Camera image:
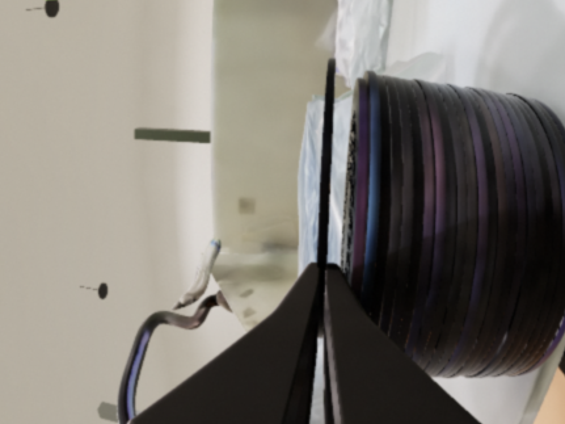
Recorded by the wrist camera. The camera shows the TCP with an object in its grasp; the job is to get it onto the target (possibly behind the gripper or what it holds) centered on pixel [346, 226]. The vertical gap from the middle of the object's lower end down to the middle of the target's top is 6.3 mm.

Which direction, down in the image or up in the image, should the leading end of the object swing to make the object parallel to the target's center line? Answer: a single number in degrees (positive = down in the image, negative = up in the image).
1
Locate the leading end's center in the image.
(329, 198)
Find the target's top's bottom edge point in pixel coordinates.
(337, 366)
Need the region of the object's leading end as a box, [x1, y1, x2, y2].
[323, 59, 335, 338]
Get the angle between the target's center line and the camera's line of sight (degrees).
88°
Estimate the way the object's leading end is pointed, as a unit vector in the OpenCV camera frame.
[1.00, 0.04, 0.01]
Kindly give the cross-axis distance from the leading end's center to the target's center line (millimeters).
13.5 mm
